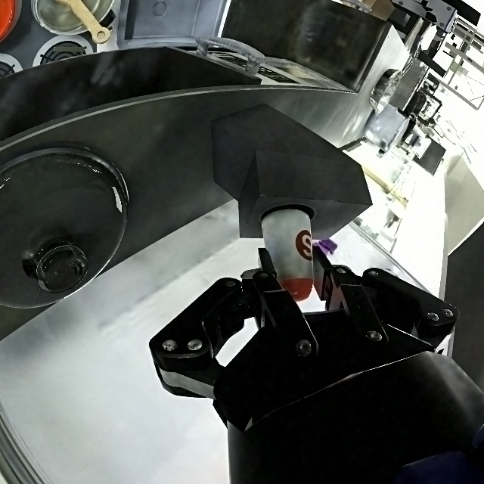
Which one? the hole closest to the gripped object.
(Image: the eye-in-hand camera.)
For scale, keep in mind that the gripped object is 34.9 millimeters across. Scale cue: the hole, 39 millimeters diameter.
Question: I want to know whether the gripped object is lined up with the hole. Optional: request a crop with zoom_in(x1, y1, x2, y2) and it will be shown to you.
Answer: zoom_in(190, 190, 320, 320)
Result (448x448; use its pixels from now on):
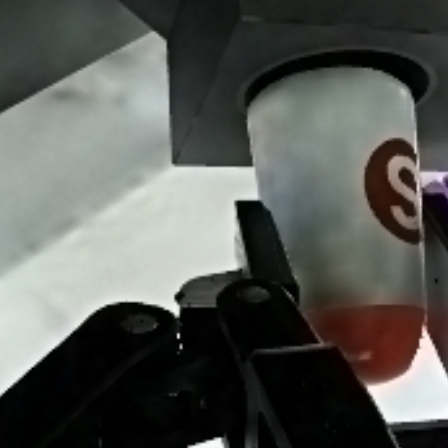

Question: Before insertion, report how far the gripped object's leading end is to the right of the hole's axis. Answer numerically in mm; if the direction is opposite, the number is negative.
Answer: -1.8

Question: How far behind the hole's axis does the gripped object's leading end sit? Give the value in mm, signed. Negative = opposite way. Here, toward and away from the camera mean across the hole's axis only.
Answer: +0.1

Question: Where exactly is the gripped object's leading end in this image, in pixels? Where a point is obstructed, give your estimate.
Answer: [328, 97]

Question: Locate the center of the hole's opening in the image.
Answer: [337, 93]

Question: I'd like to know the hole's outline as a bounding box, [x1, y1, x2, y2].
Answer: [244, 50, 428, 129]

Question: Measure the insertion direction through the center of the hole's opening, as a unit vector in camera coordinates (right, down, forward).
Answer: [-0.04, -0.94, 0.33]

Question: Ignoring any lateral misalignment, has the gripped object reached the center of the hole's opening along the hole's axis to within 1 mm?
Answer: yes

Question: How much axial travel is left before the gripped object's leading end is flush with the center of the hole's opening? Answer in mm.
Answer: 0.6 mm

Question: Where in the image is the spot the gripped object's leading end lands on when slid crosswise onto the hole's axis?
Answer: [337, 96]

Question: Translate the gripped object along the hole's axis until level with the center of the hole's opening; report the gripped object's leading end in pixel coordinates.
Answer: [328, 94]
